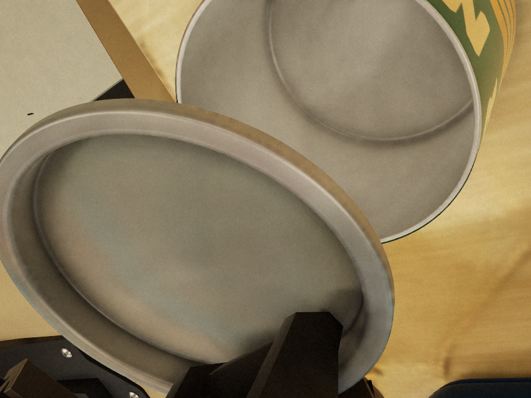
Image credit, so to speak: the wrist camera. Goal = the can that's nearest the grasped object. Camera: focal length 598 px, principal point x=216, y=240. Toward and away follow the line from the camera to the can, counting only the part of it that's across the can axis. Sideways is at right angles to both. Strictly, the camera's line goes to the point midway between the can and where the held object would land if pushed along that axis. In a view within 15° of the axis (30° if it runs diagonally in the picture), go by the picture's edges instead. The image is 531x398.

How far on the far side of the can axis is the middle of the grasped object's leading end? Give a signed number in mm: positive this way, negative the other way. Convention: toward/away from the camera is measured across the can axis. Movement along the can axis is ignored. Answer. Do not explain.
8
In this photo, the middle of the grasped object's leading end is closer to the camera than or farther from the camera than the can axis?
Farther
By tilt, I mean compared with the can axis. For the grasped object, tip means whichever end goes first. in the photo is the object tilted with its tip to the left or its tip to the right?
left
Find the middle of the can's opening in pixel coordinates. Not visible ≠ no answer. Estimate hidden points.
x=311, y=121
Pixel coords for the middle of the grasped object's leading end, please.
x=194, y=254
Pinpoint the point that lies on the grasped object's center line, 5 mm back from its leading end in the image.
x=184, y=274
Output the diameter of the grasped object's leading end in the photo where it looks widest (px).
349 px
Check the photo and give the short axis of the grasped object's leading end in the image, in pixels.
232 px
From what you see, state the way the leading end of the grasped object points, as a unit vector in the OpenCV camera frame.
[0.30, -0.67, 0.68]
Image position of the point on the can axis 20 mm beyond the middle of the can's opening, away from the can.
x=273, y=172
